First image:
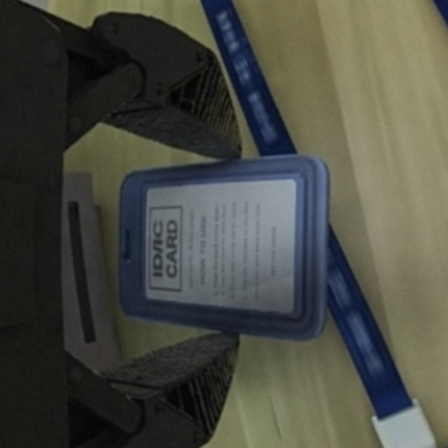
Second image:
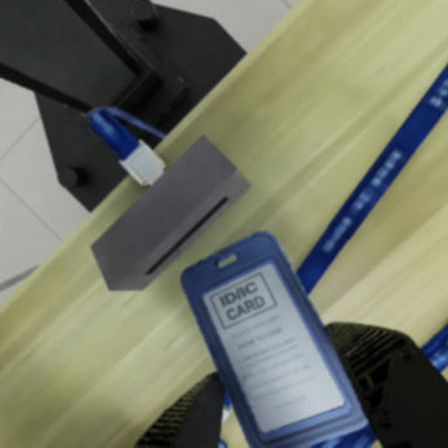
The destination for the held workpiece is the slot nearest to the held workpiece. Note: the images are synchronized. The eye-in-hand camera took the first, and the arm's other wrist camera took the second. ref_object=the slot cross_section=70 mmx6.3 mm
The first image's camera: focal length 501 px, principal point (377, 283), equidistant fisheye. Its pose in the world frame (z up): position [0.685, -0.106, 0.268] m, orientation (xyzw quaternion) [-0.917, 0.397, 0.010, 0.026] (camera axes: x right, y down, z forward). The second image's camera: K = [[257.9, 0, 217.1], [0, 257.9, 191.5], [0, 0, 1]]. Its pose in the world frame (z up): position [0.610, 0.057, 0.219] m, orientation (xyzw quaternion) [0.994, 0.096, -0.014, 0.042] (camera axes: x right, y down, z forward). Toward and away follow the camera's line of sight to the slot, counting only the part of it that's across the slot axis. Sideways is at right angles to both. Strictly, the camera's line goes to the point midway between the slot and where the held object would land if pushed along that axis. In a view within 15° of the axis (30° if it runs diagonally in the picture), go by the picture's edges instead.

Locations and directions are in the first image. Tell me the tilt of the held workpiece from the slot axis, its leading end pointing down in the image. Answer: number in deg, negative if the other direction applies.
-19.7
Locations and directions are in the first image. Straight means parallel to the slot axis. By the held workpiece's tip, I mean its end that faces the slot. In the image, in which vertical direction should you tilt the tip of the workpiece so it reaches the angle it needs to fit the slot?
Down
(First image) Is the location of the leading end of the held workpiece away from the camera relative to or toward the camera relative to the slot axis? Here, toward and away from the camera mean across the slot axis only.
Away
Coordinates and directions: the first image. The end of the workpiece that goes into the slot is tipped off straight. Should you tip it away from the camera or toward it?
away
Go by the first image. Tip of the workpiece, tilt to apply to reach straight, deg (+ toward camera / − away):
-5.3°
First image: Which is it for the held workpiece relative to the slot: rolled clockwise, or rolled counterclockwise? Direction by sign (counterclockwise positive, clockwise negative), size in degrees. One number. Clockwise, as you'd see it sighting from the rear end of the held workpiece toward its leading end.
1.0
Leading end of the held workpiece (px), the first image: (120, 244)
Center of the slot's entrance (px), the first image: (79, 270)
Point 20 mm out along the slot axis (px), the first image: (95, 260)
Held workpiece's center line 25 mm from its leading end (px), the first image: (156, 244)
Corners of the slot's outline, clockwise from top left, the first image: (67, 200), (78, 201), (96, 342), (85, 344)
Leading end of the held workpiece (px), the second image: (221, 249)
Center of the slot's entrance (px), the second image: (186, 236)
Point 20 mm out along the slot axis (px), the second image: (204, 262)
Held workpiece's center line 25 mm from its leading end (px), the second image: (239, 287)
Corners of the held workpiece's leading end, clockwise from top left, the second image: (180, 270), (262, 228), (263, 228), (184, 269)
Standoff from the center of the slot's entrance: 15.2 mm
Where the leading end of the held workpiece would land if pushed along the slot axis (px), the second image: (208, 232)
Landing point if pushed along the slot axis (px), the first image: (108, 252)
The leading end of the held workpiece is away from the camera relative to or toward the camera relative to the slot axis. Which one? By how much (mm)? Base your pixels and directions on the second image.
14.3 mm away
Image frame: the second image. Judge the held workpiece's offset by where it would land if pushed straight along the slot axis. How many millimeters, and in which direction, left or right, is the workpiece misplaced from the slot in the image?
12.5 mm, right
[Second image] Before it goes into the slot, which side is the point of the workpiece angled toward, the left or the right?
It's angled toward the right.
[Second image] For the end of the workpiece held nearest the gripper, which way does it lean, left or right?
left
